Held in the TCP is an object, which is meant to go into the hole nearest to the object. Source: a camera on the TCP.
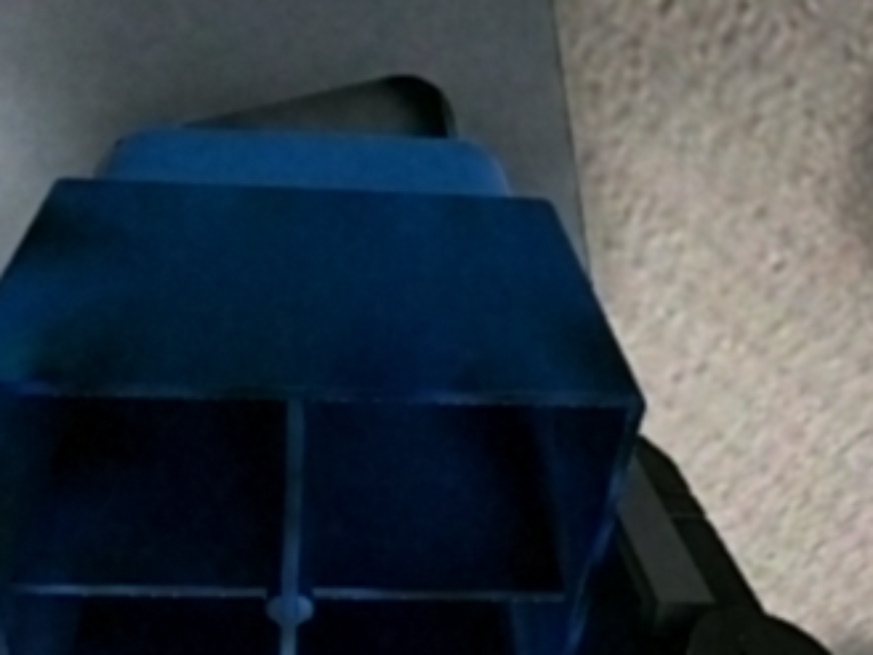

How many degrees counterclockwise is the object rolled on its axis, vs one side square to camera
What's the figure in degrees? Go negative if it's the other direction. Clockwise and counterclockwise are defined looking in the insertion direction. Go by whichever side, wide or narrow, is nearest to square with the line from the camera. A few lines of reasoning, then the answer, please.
Across its leading end, its midline runs from (117, 297) to (485, 309)
Square to the camera, that would run from (117, 296) to (485, 310)
So it's rolled about 0°
Answer: 0
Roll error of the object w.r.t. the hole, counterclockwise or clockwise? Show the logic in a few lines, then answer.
Across its leading end, its midline runs from (117, 297) to (485, 309)
Matched to the hole, that would run from (128, 337) to (485, 268)
So it's rolled about 16° clockwise
Answer: Clockwise
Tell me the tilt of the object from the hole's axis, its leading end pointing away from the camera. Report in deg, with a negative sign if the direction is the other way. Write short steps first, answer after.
If it were straight, the object would be seen about 28° from end-on
It's seen about 36° from end-on
Its rear end leans 36 - 28 = 8° farther from the camera, so its leading end points closer to the camera
Answer: -8
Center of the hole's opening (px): (304, 275)
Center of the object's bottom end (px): (302, 303)
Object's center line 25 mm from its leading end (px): (298, 411)
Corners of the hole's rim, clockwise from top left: (76, 148), (444, 62), (505, 386), (187, 454)
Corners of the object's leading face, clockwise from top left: (102, 124), (512, 140), (463, 447), (130, 438)
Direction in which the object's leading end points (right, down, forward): [-0.01, -0.48, 0.88]
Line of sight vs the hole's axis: 27°
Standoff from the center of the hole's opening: 10.0 mm
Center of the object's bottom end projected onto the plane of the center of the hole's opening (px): (303, 275)
